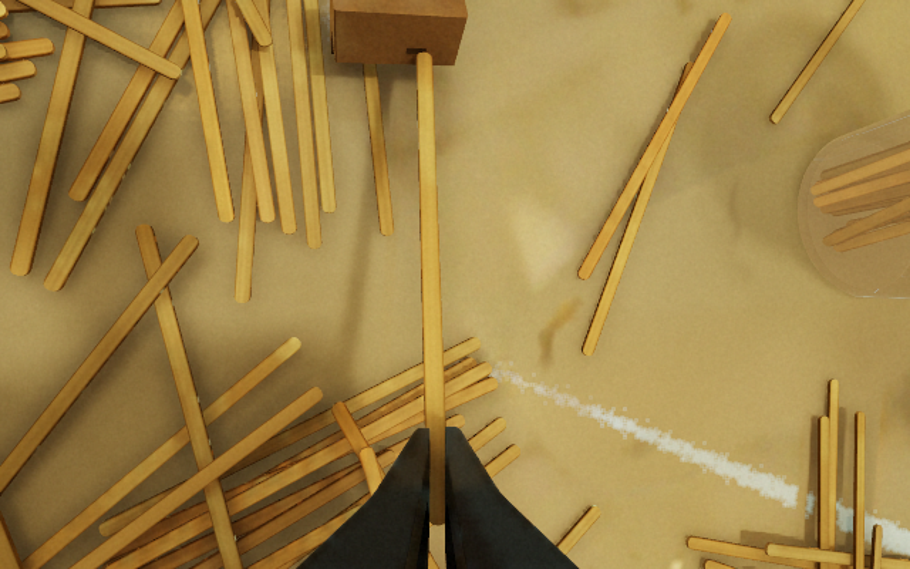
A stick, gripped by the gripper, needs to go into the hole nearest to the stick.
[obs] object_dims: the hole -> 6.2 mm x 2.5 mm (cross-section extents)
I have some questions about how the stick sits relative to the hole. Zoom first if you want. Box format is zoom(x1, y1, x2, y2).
zoom(340, 20, 490, 170)
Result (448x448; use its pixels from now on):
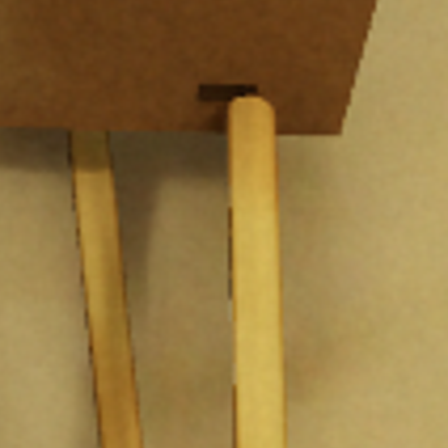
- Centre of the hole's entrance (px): (226,93)
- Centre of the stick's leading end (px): (250,101)
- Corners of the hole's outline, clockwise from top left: (198,83), (257,85), (253,103), (195,101)
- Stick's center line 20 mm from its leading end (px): (255,259)
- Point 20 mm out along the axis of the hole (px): (252,251)
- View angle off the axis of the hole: 46.4°
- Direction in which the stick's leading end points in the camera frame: [-0.04, -0.95, 0.32]

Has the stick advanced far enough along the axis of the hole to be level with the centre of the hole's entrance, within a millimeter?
Yes
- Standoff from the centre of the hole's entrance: 0.8 mm
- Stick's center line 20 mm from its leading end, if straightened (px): (277,259)
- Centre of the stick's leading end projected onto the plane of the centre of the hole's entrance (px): (249,95)

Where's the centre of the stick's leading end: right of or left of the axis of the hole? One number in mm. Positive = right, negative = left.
2.4

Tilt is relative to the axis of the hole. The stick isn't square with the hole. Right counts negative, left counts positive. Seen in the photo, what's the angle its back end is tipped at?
6.5°

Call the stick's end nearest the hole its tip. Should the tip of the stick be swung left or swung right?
It should be swung left.

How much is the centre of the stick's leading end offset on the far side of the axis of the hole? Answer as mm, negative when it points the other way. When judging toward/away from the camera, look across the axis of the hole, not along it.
0.8
